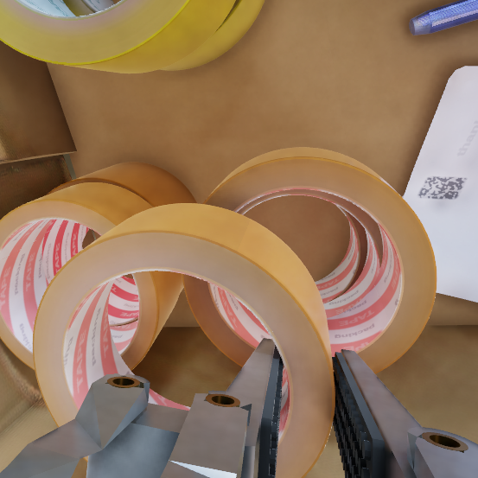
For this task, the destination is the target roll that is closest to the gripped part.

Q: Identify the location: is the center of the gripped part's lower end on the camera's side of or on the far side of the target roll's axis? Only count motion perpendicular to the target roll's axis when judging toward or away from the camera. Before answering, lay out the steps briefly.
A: Leading end at [194, 325], target roll at [299, 278]
Gap along the axis ≈ 18.8 mm
Pushed straight on, it lands at [204, 304]
Its miss has a component of 51.0 px away from the camera
Scale that way ≈ 2.16 px/mm
Offset = 51.0 / 2.16 = 23.6 mm
So: far side
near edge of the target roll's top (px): [332, 159]
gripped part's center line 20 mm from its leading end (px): [181, 353]
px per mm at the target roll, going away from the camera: 2.3
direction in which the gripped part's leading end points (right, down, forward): [0.27, -0.20, 0.94]
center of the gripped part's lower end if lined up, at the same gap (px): [299, 298]
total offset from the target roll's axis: 43.0 mm
